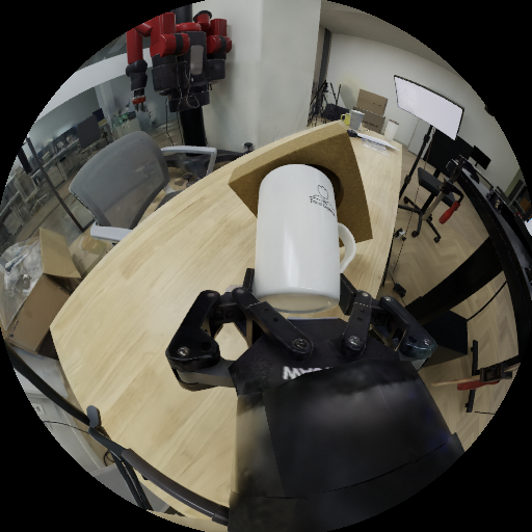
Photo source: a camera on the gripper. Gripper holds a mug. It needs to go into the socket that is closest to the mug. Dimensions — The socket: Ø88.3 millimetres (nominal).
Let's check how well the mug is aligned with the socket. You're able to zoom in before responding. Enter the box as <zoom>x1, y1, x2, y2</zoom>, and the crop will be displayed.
<zoom>180, 130, 400, 350</zoom>
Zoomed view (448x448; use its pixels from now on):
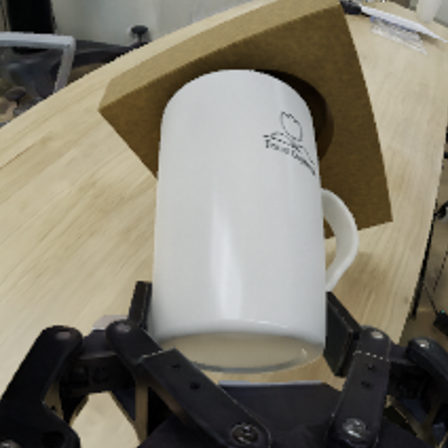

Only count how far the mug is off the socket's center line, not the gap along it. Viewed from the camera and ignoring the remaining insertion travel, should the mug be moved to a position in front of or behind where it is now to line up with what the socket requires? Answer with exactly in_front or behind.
behind

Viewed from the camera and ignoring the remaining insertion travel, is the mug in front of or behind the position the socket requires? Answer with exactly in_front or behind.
in_front

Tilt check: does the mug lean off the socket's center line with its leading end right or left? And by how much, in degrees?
2 deg right

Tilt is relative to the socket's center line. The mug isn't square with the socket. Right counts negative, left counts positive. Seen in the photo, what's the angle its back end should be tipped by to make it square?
-2°

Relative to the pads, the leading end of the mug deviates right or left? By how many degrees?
3 deg right

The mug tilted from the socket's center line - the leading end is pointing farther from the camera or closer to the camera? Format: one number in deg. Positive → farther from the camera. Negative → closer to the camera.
-6

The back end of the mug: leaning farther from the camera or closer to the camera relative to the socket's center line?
farther
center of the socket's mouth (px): (261, 134)
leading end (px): (237, 130)
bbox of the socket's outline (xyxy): [186, 69, 333, 186]
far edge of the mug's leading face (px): (245, 179)
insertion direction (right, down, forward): [0.06, -0.84, 0.54]
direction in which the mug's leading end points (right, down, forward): [0.08, -0.89, 0.45]
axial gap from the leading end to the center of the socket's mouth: 7.3 mm
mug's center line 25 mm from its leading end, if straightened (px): (239, 158)
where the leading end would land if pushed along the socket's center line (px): (236, 123)
